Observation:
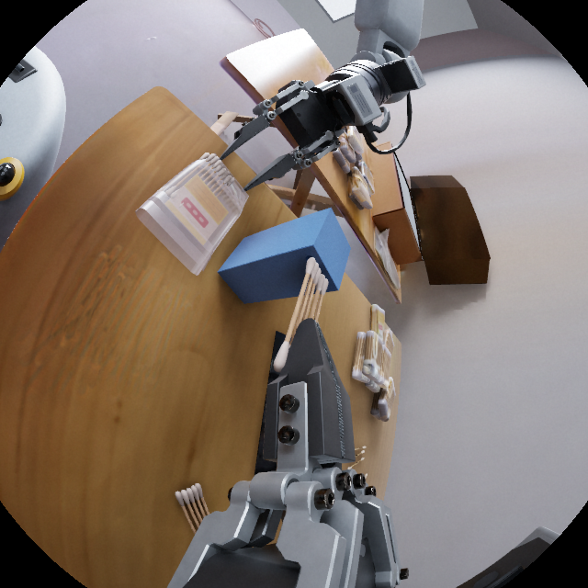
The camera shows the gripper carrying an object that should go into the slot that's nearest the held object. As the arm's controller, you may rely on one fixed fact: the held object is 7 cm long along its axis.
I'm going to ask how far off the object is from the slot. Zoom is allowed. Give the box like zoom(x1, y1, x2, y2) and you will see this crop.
zoom(260, 240, 360, 340)
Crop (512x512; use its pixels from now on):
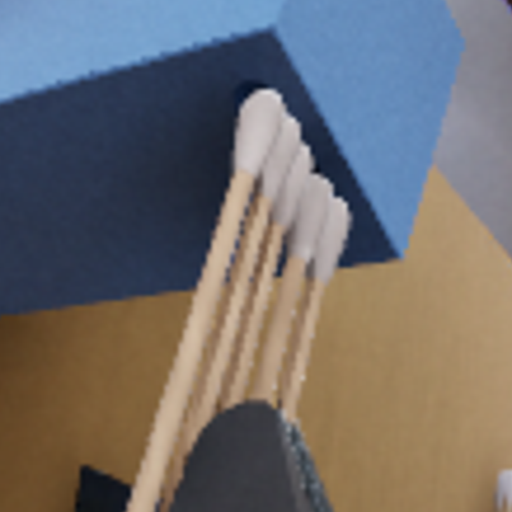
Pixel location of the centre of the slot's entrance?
[284, 154]
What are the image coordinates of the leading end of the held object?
[300, 150]
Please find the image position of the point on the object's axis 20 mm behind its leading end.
[267, 275]
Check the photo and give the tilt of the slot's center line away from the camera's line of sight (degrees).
45 degrees
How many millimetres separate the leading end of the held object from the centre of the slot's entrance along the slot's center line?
2.1 mm
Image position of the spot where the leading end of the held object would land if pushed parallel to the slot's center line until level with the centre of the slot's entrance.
[305, 138]
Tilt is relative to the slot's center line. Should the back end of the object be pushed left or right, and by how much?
Left, 5°
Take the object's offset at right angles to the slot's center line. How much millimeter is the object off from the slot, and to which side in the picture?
1.6 mm to the right
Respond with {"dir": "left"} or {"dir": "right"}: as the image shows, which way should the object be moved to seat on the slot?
{"dir": "left"}
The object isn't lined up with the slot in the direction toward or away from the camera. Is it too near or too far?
Too near
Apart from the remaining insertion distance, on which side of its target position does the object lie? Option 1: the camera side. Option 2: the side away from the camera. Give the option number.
1
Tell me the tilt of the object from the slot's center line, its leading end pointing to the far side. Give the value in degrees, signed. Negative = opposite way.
+4
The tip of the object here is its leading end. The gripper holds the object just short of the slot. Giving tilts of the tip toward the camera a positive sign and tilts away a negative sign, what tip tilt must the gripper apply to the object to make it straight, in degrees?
+4°
